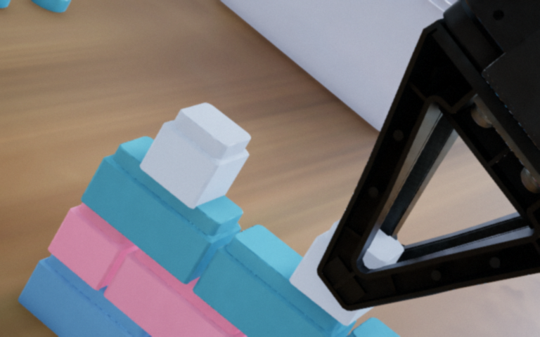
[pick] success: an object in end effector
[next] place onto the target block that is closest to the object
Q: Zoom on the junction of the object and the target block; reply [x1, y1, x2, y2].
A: [140, 7, 470, 337]
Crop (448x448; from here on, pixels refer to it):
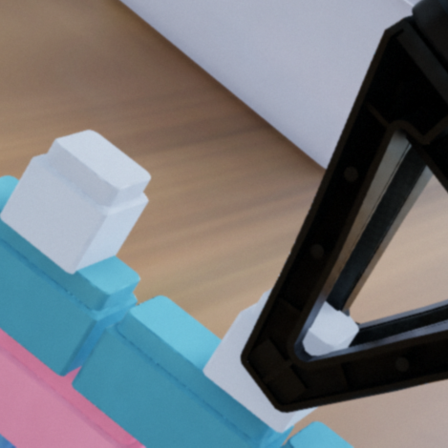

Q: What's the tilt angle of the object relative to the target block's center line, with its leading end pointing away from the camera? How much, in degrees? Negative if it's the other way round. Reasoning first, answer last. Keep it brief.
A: Leading end at (259, 390)
10 mm back along its center line: (285, 352)
If it were straight, that would be at (285, 352)
The difference has a component of 0.2 px closer to the camera
At about 2.08 px/mm, that's 0.2 / 2.08 = 0.1 mm
Its top leans asin(0.1 / 10) = 1° that way, so its leading end points farther from the camera
So: 1

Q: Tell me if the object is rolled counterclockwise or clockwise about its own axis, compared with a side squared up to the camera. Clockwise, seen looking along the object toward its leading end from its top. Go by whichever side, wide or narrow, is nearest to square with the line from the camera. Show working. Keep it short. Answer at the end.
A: Across its leading end, its midline runs from (221, 359) to (299, 421)
Square to the camera, that would run from (217, 362) to (301, 418)
So it's rolled about 11° clockwise
So: Clockwise

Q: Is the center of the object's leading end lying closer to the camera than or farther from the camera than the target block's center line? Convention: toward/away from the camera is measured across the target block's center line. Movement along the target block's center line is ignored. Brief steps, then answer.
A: Leading end at (259, 390), target block at (214, 356)
Gap along the axis ≈ 1.8 mm
Pushed straight on, it lands at (255, 397)
Its miss has a component of 11.0 px closer to the camera
Scale that way ≈ 2.15 px/mm
Offset = 11.0 / 2.15 = 5.1 mm
So: Closer

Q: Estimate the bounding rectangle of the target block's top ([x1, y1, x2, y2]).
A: [124, 292, 302, 425]

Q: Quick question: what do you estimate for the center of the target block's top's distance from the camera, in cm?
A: 41.8 cm

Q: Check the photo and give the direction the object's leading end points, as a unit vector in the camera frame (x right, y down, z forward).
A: [-0.48, 0.78, 0.40]

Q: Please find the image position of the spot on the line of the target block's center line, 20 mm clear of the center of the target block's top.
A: (263, 280)

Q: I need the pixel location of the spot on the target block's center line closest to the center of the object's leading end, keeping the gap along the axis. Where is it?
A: (218, 350)
